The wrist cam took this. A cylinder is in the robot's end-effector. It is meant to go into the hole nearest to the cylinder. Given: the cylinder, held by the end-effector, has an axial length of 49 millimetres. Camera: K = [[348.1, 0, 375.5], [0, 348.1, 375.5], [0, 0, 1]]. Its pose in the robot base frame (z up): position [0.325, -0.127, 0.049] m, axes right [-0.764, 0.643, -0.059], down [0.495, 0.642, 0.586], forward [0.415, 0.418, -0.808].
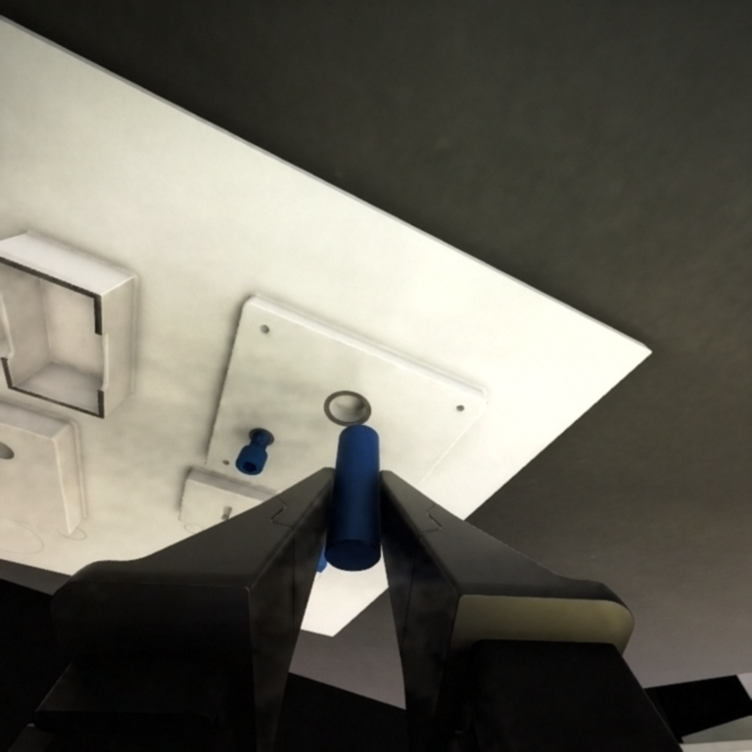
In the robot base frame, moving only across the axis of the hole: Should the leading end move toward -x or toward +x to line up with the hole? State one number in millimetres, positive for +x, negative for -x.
+7.8
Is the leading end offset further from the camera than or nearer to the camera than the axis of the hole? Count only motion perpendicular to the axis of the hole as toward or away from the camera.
nearer
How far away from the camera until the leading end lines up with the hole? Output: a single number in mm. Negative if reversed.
+4.2
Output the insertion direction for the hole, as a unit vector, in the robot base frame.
[0.00, 0.00, -1.00]
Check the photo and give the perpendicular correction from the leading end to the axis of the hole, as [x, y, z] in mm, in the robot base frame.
[7.8, -2.5, 0.0]
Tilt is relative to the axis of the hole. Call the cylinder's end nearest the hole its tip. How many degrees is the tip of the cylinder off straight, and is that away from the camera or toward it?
3°, away from the camera
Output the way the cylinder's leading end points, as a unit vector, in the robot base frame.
[0.08, 0.00, -1.00]
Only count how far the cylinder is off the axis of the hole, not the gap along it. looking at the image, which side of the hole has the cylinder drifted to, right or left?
right
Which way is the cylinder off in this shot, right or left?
It's off to the right.
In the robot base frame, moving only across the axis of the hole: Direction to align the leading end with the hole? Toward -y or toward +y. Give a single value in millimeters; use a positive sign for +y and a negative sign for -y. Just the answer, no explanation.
-2.5
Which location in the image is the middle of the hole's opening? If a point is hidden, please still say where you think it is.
(347, 409)
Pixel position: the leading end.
(359, 438)
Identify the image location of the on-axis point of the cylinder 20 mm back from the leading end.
(356, 477)
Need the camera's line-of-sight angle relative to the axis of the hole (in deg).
42°
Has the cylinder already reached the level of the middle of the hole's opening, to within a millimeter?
no
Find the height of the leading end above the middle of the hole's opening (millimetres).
21.1 mm
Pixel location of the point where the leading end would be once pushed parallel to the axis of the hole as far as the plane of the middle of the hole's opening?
(363, 405)
